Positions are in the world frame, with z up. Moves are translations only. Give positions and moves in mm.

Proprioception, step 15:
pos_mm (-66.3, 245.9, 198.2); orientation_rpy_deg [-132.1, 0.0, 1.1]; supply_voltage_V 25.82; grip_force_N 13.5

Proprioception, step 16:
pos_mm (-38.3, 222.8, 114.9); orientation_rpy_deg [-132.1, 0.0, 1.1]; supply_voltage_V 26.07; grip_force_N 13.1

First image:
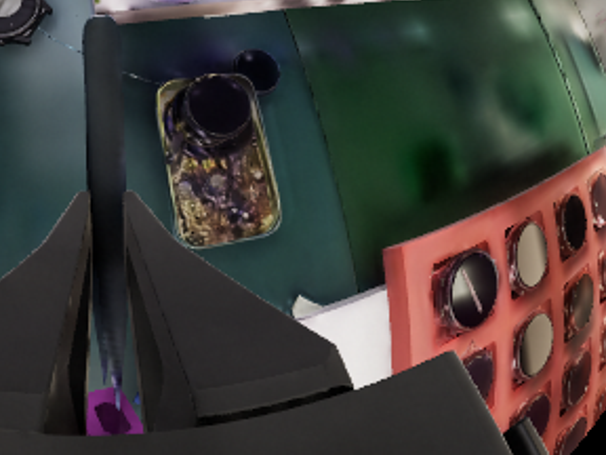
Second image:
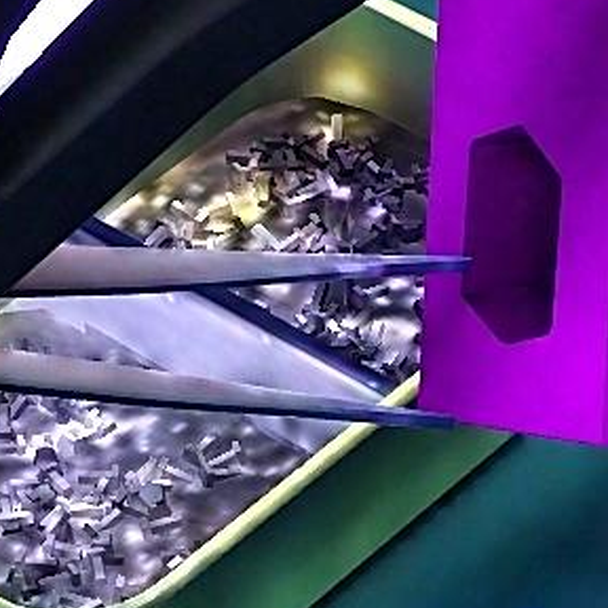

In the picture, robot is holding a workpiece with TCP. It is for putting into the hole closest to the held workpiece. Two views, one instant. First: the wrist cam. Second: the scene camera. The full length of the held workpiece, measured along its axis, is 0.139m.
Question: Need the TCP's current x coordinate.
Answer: -38.3
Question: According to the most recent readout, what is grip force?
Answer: 13.1 N
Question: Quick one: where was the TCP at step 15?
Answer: (-66.3, 245.9, 198.2)
